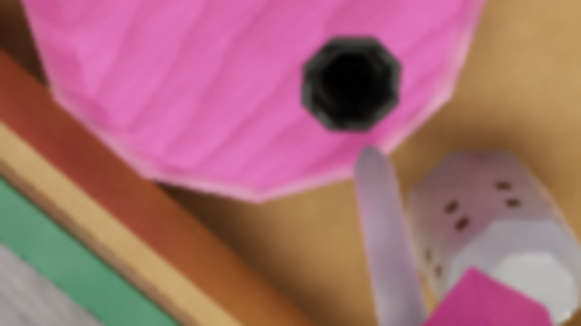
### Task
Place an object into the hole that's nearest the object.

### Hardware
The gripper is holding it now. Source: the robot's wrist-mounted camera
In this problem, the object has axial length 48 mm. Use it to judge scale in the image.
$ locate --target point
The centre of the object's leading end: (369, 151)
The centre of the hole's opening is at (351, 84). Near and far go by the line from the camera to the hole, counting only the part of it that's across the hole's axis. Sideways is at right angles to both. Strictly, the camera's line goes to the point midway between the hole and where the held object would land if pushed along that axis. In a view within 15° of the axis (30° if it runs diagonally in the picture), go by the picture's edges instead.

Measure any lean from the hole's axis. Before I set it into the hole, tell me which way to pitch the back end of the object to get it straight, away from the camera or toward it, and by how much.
Toward the camera by 3°

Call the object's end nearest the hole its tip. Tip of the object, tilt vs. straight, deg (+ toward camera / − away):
3°

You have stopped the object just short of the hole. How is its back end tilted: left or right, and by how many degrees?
Left, 7°

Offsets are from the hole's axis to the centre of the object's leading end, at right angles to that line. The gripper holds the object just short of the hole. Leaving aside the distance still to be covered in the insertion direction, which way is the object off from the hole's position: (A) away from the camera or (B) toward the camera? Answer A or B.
A

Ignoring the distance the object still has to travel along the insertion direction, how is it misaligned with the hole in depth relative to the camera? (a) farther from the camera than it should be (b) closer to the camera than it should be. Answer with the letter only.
a

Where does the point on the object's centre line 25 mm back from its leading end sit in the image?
(397, 292)

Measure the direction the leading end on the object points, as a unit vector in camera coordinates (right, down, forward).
[-0.11, -0.44, 0.89]

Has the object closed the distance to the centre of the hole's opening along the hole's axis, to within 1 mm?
yes

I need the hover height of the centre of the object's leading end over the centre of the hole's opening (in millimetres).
0.4 mm

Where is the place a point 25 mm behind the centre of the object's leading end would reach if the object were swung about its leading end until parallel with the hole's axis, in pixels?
(425, 266)

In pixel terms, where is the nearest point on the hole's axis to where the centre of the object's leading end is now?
(352, 86)
